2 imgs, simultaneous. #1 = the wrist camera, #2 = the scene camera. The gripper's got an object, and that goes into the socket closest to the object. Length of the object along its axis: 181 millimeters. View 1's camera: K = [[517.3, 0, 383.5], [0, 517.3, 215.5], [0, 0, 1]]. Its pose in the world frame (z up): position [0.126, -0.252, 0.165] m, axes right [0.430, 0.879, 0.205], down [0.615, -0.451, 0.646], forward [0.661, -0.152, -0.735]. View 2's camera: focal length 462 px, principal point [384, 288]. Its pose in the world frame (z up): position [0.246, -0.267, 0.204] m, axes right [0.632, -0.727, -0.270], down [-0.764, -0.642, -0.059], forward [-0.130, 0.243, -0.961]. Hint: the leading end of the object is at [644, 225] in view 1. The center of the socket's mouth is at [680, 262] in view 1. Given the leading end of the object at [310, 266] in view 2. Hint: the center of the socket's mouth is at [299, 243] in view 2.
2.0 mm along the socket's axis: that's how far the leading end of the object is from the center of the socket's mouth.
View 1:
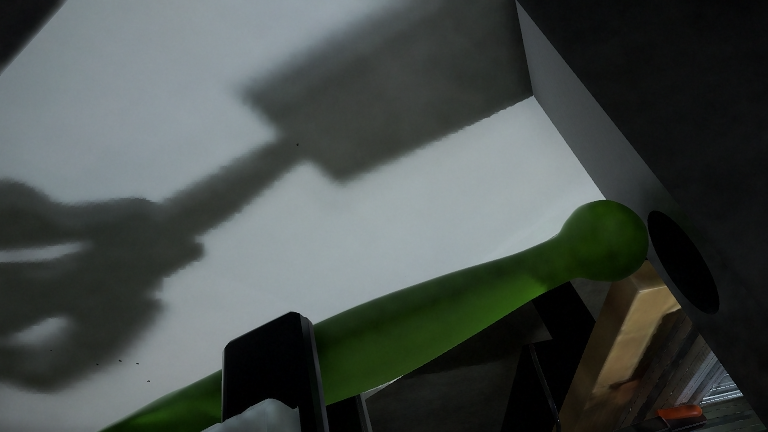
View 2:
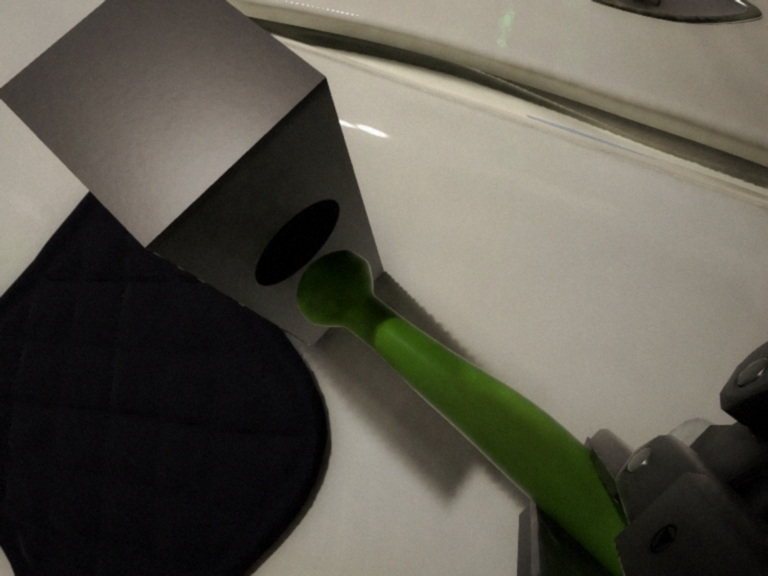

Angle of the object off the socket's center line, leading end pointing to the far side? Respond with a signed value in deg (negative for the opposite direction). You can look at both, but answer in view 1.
-1

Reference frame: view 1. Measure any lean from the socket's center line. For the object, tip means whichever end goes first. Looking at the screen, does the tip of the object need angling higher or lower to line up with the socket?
Higher

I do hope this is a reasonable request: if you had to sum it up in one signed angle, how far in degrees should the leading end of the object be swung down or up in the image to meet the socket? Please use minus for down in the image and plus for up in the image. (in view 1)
+3°

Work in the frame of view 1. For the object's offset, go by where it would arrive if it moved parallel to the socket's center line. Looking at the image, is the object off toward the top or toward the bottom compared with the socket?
It's off toward the top of the image.

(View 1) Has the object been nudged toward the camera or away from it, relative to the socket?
Away from it

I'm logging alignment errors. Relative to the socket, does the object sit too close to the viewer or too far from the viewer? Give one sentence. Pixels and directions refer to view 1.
It sits too far from the viewer.
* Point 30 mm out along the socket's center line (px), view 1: [543, 324]
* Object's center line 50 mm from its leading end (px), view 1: [428, 314]
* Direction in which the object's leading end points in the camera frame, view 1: [0.89, -0.41, -0.19]
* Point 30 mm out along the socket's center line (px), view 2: [393, 328]
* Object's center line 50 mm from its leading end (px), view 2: [461, 405]
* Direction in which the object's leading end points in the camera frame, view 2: [-0.73, -0.65, 0.19]
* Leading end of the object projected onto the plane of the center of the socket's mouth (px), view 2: [305, 261]
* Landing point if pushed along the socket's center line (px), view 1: [653, 221]

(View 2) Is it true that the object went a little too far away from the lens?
Yes

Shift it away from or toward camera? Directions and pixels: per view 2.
Toward
